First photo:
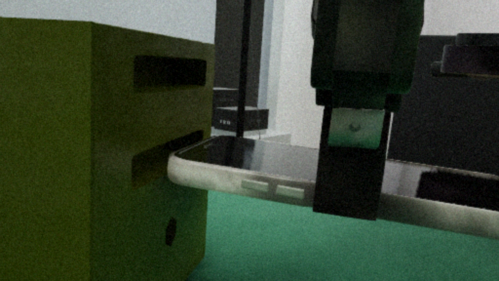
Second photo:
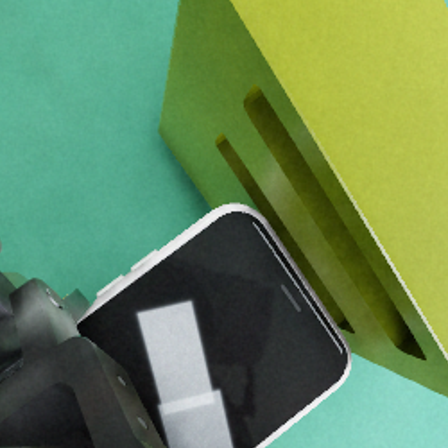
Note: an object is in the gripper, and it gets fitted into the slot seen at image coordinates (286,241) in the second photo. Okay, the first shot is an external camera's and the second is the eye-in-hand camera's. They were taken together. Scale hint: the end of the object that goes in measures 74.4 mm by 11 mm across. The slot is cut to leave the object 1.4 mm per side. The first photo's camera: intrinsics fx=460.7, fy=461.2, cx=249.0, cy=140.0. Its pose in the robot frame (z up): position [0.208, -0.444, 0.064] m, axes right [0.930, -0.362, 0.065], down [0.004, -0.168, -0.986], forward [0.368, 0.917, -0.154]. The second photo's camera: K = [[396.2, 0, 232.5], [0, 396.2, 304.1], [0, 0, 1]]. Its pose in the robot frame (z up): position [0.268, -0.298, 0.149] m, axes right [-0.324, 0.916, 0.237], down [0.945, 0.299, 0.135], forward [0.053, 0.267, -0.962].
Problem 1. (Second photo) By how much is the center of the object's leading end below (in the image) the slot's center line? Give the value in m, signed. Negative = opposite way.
0.0142

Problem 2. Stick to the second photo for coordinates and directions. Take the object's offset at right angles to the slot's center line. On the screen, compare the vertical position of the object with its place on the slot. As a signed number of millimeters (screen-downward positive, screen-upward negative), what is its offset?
+14.2 mm

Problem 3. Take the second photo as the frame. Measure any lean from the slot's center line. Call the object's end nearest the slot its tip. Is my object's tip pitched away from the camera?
No.

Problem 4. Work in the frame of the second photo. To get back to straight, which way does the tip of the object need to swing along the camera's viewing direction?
Away from the camera

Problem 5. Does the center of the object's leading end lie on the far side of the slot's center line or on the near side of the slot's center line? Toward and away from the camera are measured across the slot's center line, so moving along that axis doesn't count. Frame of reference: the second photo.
far side

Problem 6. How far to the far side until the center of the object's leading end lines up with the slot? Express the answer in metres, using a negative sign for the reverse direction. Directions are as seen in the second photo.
-0.0057

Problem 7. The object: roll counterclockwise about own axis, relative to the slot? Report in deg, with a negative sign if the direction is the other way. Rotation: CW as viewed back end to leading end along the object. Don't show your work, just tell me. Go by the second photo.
0
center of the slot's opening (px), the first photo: (173, 155)
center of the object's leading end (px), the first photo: (190, 153)
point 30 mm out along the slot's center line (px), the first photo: (242, 162)
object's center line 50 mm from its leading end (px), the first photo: (299, 171)
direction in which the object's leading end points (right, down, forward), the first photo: [-0.97, -0.15, 0.20]
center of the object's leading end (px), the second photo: (305, 281)
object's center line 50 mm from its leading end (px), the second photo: (187, 371)
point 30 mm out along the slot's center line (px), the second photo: (214, 297)
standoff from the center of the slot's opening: 0.0020 m
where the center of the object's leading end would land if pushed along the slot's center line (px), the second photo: (309, 278)
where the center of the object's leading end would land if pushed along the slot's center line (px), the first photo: (186, 153)
